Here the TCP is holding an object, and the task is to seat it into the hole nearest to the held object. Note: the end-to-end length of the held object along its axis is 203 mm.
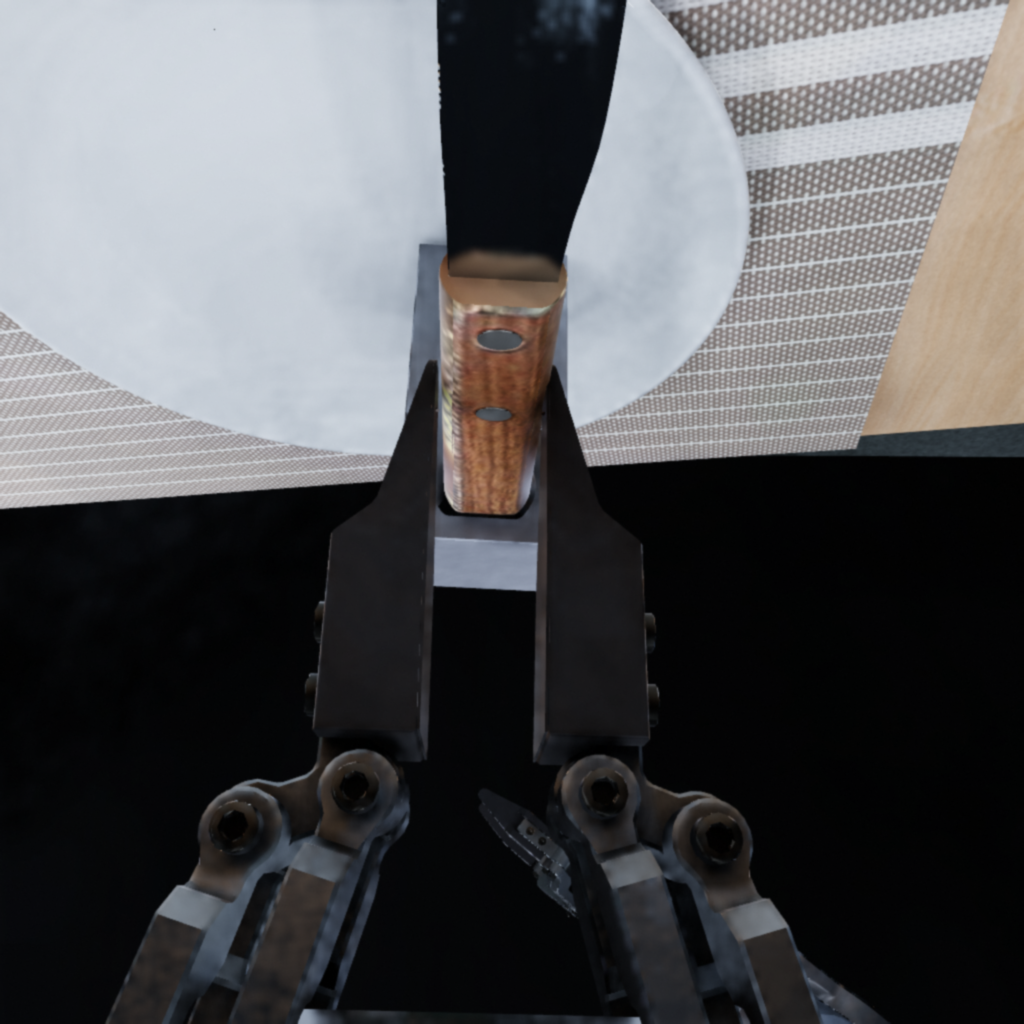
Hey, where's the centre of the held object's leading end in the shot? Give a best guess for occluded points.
[486, 490]
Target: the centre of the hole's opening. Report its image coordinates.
[483, 483]
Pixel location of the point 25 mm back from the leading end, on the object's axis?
[489, 457]
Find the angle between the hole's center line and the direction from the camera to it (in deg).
25
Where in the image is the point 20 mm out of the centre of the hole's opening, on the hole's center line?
[488, 443]
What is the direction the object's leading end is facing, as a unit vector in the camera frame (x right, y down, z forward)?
[-0.05, 0.24, 0.97]
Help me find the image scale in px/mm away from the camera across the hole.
3.9
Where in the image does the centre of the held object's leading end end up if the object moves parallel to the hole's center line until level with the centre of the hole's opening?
[486, 493]
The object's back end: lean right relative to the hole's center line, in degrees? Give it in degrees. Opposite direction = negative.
-1
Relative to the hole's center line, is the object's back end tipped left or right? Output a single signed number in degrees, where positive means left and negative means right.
1
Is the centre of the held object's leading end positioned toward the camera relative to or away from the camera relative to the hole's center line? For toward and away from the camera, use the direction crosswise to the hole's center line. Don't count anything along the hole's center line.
toward
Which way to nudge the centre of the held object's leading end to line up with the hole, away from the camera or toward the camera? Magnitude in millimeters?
3 mm away
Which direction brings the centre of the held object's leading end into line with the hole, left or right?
left
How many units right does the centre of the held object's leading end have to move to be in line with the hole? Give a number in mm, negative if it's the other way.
-1
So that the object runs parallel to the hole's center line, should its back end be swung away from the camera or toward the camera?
away
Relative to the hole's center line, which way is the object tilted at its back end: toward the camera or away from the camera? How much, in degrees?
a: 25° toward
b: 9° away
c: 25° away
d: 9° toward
d
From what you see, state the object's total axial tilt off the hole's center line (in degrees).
9
